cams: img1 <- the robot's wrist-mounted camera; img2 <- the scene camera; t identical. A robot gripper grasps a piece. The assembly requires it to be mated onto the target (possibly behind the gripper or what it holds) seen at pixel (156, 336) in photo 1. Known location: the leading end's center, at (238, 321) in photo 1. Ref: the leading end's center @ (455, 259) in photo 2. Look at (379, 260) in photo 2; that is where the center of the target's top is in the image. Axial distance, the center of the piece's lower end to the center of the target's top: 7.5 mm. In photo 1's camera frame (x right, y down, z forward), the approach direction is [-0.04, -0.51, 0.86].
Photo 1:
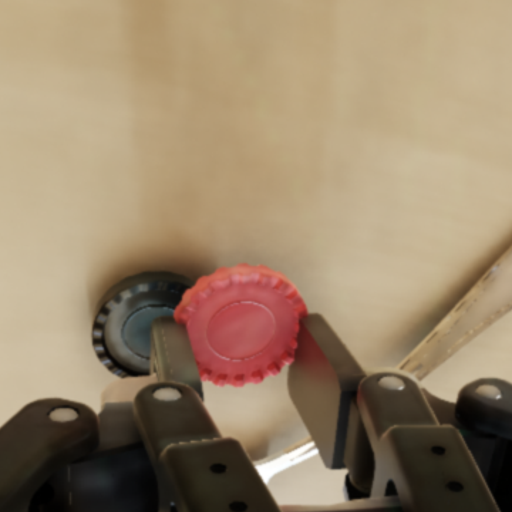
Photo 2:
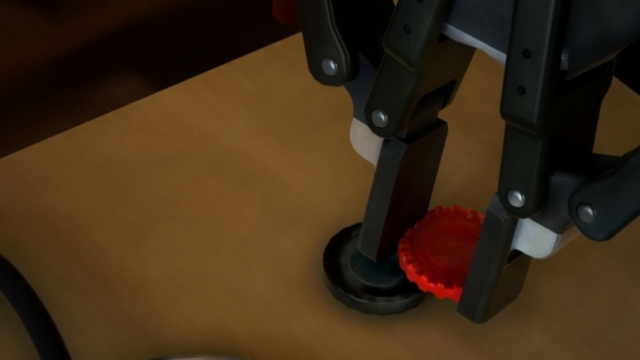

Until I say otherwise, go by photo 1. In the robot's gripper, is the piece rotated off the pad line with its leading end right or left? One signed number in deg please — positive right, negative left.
-1

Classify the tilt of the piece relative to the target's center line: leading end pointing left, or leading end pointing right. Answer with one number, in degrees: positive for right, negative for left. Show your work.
Leading end at (238, 321)
10 mm back along its center line: (246, 346)
If it were straight, that would be at (246, 346)
The difference has a component of 0.5 px right
At about 4.44 px/mm, that's 0.5 / 4.44 = 0.1 mm
Its rear end leans asin(0.1 / 10) = 1° that way, so its leading end points left
So: -1

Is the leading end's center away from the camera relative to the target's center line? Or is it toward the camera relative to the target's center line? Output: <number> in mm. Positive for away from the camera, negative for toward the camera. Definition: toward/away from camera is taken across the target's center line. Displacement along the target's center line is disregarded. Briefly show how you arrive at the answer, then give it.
Photo 1: leading end at (238, 321), target at (156, 336)
Photo 2: leading end at (455, 259), target at (379, 260)
Let g be the gap along the axis, d the offset away from photo 1's camera, and s the offset to the right in photo 1
s ≈ 20.3 mm
In photo 1 it looks -0.6 mm out along the axis: 0.58 g + 0.81 d - 0.08 s = -0.6
In photo 2 it looks 3.0 mm out along the axis: 0.69 g - 0.68 d - 0.24 s = 3.0
Solving: g = 7.4 mm, d = -4.0 mm
So: -4.0

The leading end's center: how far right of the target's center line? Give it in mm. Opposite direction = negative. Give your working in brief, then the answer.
Leading end at (238, 321), target at (156, 336)
Gap along the axis ≈ 7.5 mm
Pushed straight on, it lands at (233, 304)
Its miss has a component of 82.4 px right
Scale that way ≈ 4.07 px/mm
Offset = 82.4 / 4.07 = 20.2 mm
So: 20.2
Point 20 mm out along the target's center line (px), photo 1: (163, 387)
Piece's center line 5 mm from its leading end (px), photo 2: (457, 246)
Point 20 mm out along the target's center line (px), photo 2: (386, 209)
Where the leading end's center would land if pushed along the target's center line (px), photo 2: (452, 277)

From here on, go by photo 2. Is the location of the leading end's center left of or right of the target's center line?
Right

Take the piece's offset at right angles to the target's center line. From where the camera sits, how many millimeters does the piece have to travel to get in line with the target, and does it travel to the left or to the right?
20.6 mm, to the left
